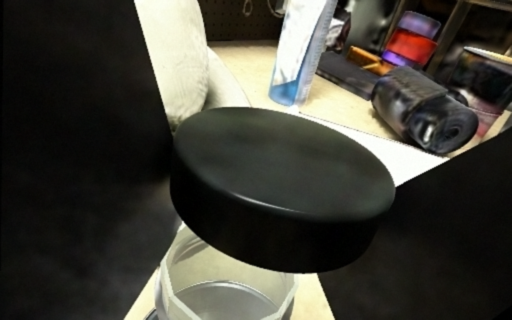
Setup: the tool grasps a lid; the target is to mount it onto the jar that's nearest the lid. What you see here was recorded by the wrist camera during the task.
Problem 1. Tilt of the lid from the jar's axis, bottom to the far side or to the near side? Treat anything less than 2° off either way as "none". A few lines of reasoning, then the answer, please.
If it were straight, the lid would be seen about 50° from end-on
It's seen about 57° from end-on
Its back end leans 57 - 50 = 7° to the far side, so its bottom points to the near side
So: Near side
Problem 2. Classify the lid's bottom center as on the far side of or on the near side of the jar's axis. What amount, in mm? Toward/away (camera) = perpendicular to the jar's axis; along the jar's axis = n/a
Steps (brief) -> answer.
Bottom at (272, 190), jar at (233, 257)
Gap along the axis ≈ 31.7 mm
Pushed straight on, it lands at (250, 263)
Its miss has a component of 1.2 px to the near side
Scale that way ≈ 2.73 px/mm
Offset = 1.2 / 2.73 = 0.4 mm
So: Near side, 0.4 mm
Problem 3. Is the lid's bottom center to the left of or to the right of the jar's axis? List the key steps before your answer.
Bottom at (272, 190), jar at (233, 257)
Gap along the axis ≈ 31.7 mm
Pushed straight on, it lands at (250, 263)
Its miss has a component of 18.6 px right
Scale that way ≈ 3.14 px/mm
Offset = 18.6 / 3.14 = 5.9 mm
So: Right
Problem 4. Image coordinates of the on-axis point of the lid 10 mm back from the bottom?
(282, 156)
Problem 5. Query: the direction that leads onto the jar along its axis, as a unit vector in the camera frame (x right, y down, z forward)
[-0.19, 0.80, 0.57]
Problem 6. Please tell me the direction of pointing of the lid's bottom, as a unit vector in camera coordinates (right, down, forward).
[-0.20, 0.86, 0.47]
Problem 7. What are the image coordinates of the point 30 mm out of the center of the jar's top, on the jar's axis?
(249, 188)
